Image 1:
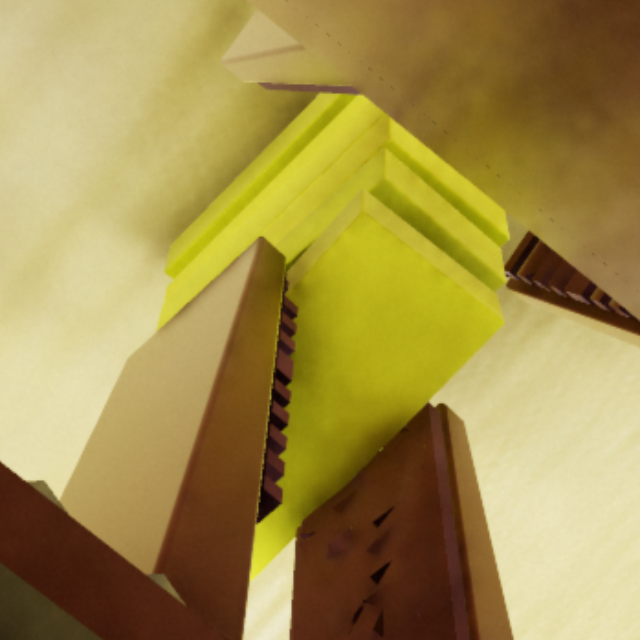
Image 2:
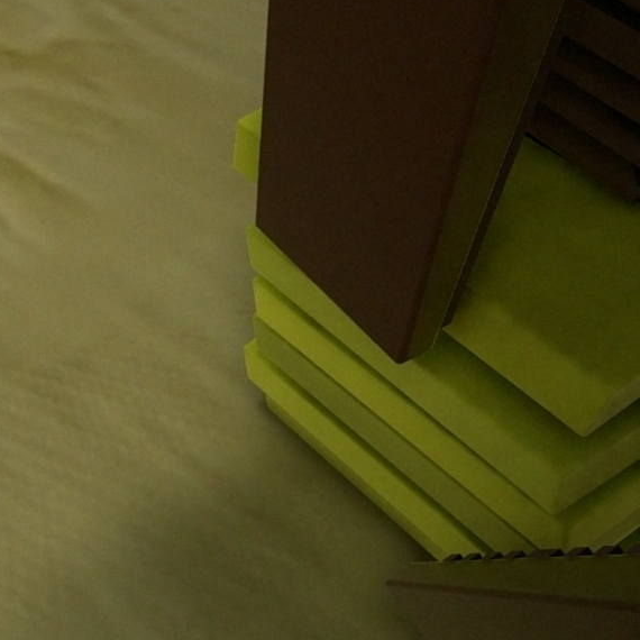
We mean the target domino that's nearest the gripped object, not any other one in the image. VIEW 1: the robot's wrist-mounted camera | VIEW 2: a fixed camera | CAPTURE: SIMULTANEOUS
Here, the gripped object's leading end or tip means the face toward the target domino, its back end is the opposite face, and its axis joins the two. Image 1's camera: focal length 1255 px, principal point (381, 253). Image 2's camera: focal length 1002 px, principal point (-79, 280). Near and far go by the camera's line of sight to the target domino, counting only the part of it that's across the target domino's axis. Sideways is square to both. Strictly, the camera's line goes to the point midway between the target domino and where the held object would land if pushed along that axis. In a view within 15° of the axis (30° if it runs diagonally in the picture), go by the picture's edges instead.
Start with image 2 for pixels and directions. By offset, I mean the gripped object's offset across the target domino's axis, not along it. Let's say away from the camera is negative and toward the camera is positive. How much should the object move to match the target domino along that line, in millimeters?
+0.8 mm
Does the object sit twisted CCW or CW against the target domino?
It sits twisted 3.9° CCW.
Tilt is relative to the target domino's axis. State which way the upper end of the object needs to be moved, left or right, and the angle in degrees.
Left, 10.3 degrees
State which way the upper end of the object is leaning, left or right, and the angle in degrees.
Right, 10.3 degrees
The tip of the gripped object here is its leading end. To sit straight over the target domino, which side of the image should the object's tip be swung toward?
Right
